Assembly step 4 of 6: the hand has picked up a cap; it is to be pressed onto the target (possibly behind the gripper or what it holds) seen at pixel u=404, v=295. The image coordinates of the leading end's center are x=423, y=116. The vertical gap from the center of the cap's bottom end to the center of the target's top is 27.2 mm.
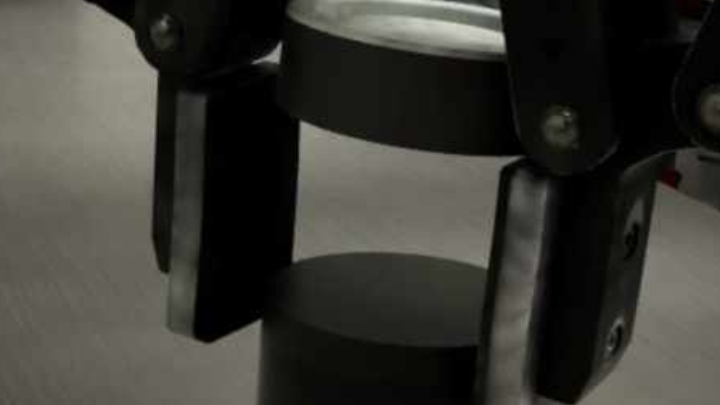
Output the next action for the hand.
Tilt the cap's upper end 3 degrees left, pivoting on its leading end. Shift the cap 0.0005 m left and 0.0045 m away from the camera. Then push it straight on.
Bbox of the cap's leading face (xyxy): [275, 81, 571, 156]
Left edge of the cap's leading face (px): x=275, y=95
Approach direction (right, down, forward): [-0.07, 0.96, 0.28]
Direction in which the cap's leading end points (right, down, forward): [-0.12, 0.95, 0.28]
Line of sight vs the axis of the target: 71 degrees
